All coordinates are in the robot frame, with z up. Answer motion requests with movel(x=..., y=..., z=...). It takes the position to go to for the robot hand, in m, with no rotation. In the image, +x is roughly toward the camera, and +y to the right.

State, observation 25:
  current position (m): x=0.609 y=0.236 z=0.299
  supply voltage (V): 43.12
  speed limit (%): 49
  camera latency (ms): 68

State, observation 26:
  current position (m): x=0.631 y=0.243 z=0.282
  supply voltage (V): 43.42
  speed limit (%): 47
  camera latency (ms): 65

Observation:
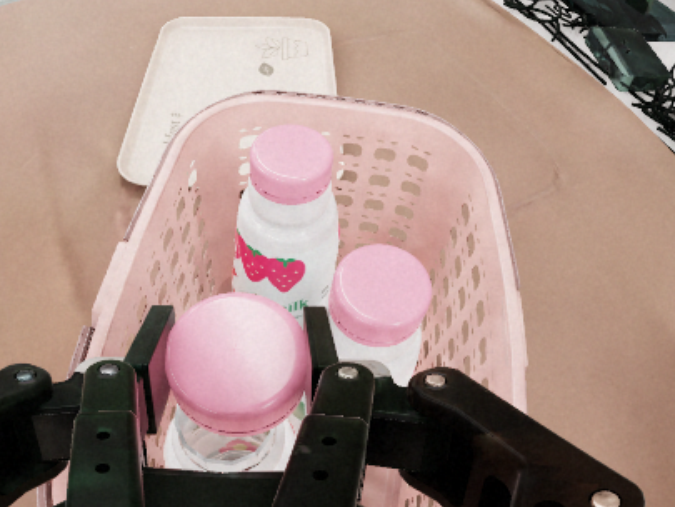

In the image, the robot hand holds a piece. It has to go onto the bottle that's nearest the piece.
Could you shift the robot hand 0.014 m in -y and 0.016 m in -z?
movel(x=0.631, y=0.229, z=0.266)
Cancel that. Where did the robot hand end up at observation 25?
x=0.609 y=0.236 z=0.299
